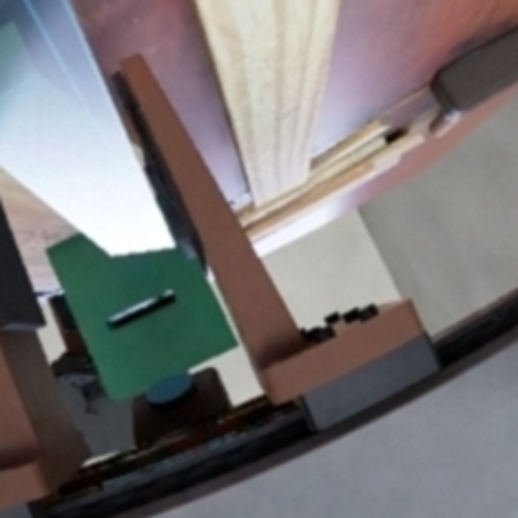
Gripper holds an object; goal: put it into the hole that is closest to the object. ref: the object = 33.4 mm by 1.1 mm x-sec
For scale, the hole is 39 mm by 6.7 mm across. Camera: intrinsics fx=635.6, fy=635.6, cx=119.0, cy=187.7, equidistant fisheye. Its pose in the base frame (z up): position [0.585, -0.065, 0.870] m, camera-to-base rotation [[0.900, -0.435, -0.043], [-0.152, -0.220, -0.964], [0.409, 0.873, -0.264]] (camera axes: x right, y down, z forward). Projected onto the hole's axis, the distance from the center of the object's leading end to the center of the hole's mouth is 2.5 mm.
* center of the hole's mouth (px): x=140, y=311
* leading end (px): x=142, y=249
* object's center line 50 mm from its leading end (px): x=131, y=235
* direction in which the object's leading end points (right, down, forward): [0.14, 0.22, 0.96]
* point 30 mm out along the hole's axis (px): x=133, y=309
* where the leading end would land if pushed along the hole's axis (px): x=143, y=250
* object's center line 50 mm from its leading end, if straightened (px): x=130, y=235

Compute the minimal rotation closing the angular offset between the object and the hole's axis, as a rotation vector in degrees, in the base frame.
[0, 0, 1]

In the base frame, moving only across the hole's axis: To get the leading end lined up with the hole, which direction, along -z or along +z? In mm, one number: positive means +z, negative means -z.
+28.4

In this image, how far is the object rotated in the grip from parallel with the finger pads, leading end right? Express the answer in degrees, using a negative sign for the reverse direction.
-0.5

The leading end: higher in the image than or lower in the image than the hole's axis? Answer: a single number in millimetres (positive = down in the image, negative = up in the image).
-32.0

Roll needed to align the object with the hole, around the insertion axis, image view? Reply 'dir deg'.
ccw 17.6

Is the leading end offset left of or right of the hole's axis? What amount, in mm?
right, 1.7 mm

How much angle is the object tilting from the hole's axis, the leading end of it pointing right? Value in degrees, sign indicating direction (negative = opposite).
-0.6

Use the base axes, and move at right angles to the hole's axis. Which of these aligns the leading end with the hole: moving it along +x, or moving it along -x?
-x

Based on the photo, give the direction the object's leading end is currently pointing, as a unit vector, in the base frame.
[-0.01, -1.00, 0.00]

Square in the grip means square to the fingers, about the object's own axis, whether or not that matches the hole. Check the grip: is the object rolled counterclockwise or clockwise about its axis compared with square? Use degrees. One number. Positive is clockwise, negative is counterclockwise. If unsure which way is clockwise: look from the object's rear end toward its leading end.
+16.0
